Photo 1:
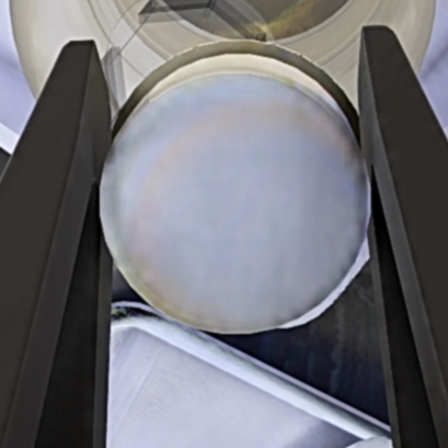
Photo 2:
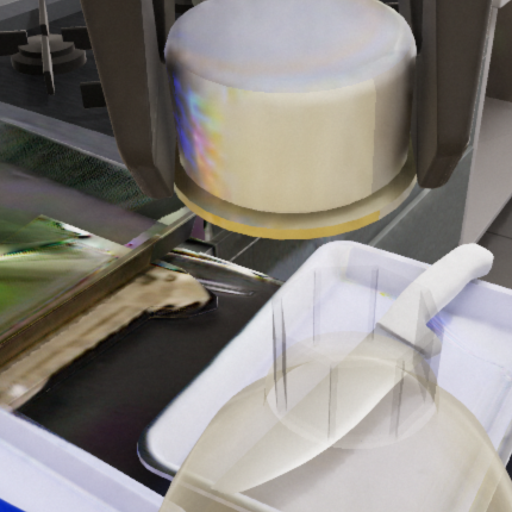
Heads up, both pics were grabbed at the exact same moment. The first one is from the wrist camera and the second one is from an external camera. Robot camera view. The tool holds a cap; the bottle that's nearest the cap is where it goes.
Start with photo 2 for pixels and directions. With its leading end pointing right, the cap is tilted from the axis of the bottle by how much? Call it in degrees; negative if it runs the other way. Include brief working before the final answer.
Leading end at [294, 162]
10 mm back along its center line: [292, 93]
If it were straight, that would be at [294, 90]
The difference has a component of 1.9 px left
At about 8.04 px/mm, that's 1.9 / 8.04 = 0.2 mm
Its rear end leans asin(0.2 / 10) = 1° that way, so its leading end points right
Answer: +1
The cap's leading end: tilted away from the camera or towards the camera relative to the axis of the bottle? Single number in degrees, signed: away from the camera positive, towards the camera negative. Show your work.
If it were straight, the cap would be seen about 63° from end-on
It's seen about 57° from end-on
Its rear end leans 63 - 57 = 6° towards the camera, so its leading end points away from the camera
Answer: +6
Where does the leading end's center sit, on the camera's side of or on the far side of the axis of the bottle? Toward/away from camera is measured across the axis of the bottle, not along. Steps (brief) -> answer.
Photo 2: leading end at [294, 162], bottle at [356, 312]
Photo 1: leading end at [238, 171], bottle at [182, 94]
Let g be the gap along the axis, d the offset away from photo 2's camera, and s the offset to the right in photo 2
s ≈ -9.1 mm
In photo 2 it looks 19.3 mm out along the axis: 0.8 g + 0.6 d + 0.03 s = 19.3
In photo 1 it looks 6.1 mm out along the axis: 0.26 g + 0.9 d + 0.35 s = 6.1
Solving: g = 21.4 mm, d = 4.1 mm
Answer: far side
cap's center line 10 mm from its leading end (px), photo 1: [236, 188]
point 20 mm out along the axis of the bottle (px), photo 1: [166, 132]
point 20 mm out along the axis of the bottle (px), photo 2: [363, 189]
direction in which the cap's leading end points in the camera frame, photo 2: [-0.01, 0.72, 0.70]
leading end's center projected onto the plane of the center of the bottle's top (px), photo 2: [294, 293]
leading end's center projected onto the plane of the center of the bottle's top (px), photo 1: [246, 125]
